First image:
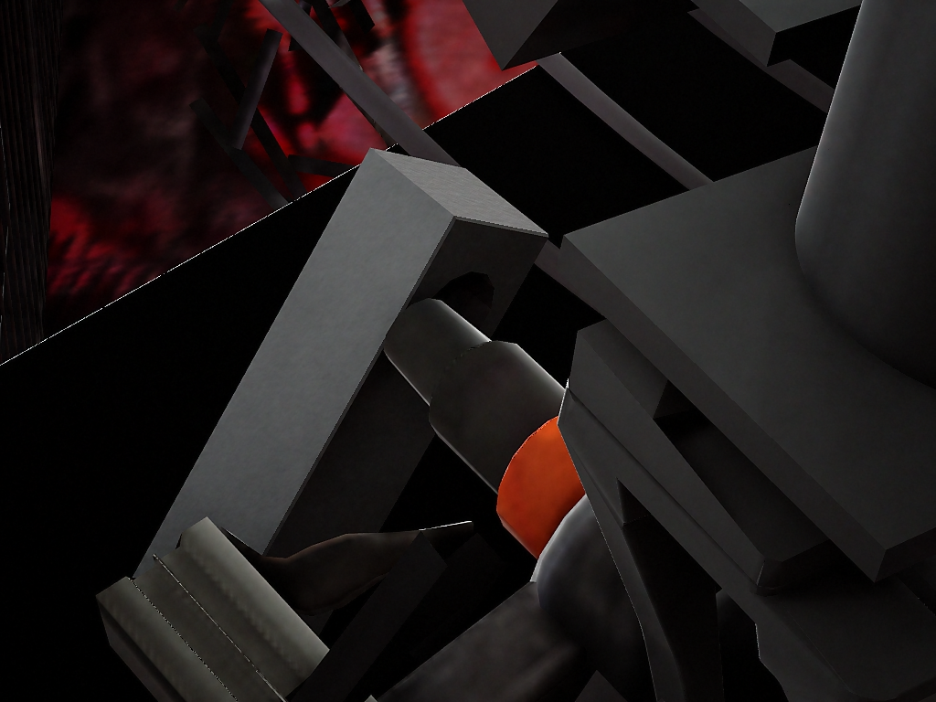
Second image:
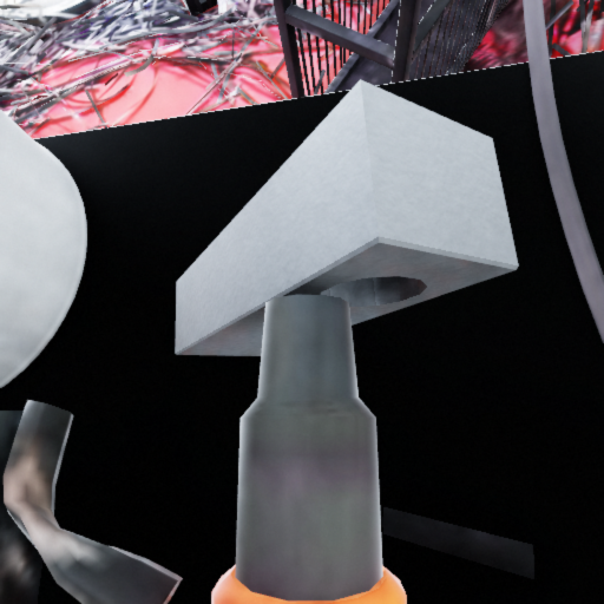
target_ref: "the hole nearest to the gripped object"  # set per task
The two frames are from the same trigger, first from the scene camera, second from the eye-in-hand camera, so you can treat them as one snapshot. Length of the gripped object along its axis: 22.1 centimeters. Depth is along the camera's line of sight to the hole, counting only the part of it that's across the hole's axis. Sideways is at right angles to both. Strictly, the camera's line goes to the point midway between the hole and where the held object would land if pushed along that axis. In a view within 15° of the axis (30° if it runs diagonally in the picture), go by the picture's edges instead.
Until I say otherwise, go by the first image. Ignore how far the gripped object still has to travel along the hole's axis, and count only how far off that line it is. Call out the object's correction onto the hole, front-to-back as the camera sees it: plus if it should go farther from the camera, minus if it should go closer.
+10.3 mm

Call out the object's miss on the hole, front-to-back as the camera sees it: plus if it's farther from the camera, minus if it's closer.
-10.3 mm

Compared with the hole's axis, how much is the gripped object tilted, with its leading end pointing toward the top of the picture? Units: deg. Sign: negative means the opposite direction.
3

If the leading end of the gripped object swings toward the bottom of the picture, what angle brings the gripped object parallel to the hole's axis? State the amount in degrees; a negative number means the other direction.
3

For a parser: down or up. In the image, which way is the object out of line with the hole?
down

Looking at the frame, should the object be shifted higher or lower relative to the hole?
Higher

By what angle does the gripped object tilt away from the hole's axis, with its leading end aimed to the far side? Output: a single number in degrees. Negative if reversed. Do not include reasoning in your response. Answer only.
2
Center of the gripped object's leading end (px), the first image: [415, 330]
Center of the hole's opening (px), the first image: [454, 315]
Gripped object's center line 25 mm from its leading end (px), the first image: [501, 413]
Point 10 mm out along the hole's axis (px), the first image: [490, 346]
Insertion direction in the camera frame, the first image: [-0.65, -0.54, 0.53]
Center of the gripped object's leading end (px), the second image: [307, 305]
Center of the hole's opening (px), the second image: [371, 293]
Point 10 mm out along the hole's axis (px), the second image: [377, 349]
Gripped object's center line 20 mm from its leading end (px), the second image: [307, 431]
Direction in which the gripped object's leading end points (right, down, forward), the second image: [0.00, -0.97, 0.25]
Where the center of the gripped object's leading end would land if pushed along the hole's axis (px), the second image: [306, 291]
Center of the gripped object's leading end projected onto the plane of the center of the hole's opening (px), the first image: [406, 323]
